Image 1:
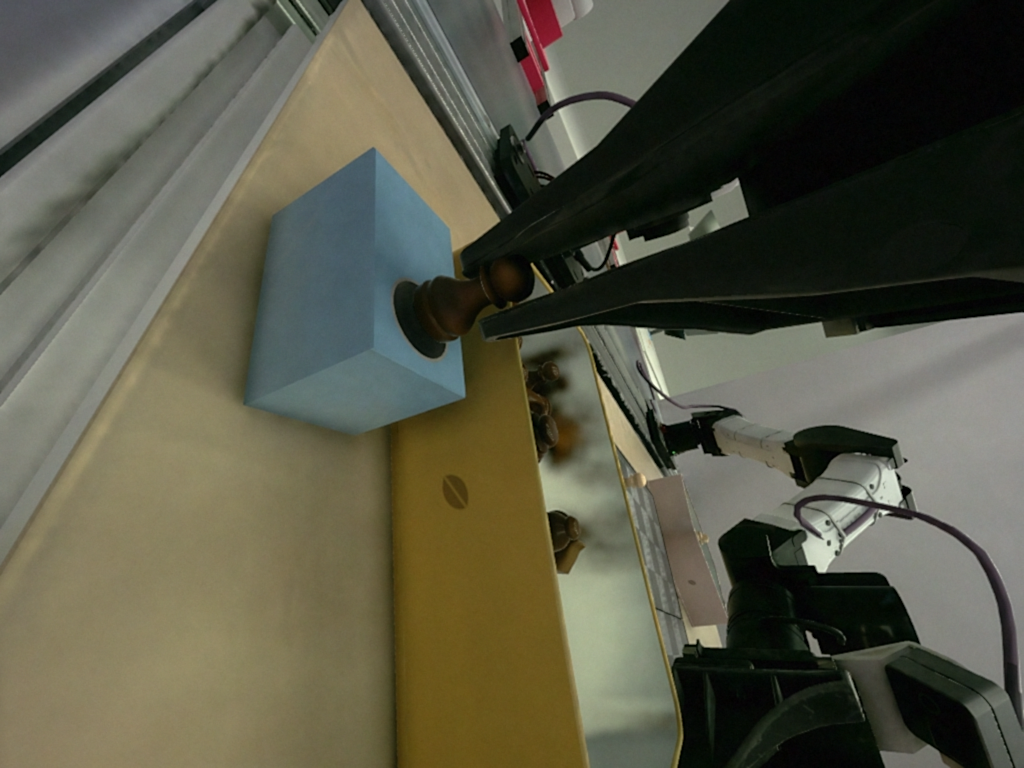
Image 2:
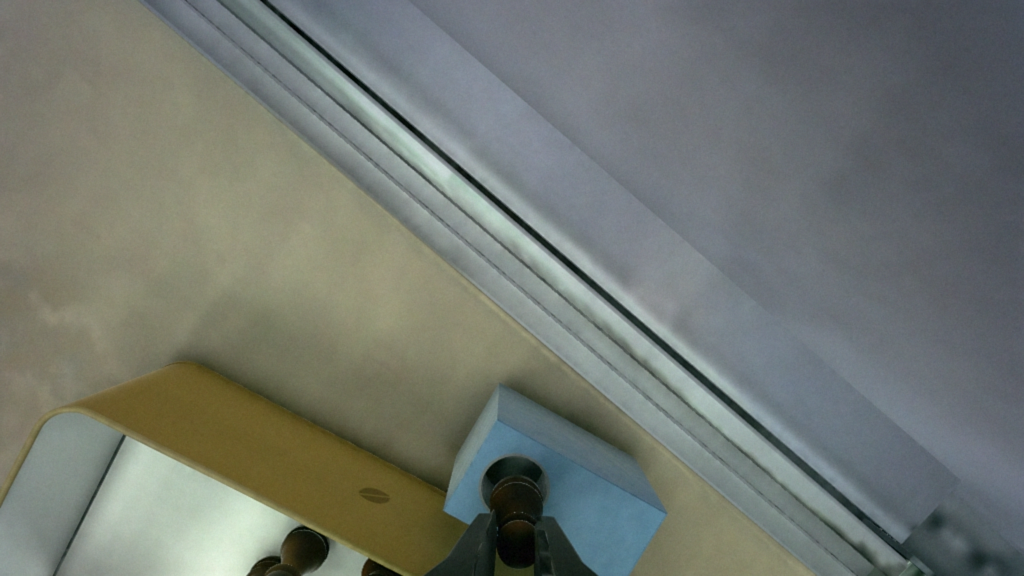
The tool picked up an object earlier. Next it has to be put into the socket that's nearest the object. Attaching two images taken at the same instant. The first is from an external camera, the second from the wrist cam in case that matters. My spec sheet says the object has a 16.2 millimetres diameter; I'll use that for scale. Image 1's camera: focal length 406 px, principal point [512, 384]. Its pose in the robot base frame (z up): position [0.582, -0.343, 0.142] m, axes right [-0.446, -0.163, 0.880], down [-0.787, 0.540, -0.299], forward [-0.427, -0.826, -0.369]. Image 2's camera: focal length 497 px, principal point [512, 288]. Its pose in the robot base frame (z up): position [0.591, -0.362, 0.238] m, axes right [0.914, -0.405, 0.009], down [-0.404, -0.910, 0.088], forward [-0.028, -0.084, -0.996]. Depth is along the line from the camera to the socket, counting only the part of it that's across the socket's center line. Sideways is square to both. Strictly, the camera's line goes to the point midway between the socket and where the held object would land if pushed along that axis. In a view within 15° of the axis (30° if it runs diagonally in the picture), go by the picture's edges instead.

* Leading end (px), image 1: [431, 315]
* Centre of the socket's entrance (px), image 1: [422, 319]
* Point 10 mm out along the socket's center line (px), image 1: [455, 305]
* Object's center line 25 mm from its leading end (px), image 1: [518, 274]
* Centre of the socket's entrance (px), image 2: [514, 488]
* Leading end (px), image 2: [516, 498]
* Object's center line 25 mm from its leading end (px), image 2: [519, 547]
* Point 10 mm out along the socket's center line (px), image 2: [514, 504]
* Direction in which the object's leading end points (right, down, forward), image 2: [-0.02, -0.09, 1.00]
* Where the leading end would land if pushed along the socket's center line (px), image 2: [516, 495]
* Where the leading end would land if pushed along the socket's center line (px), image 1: [426, 317]
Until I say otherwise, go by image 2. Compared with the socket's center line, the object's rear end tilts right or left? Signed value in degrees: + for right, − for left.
+0.7
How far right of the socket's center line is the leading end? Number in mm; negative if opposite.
0
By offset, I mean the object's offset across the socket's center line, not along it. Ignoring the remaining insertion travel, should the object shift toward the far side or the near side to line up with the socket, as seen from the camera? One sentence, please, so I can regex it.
It should shift toward the near side.
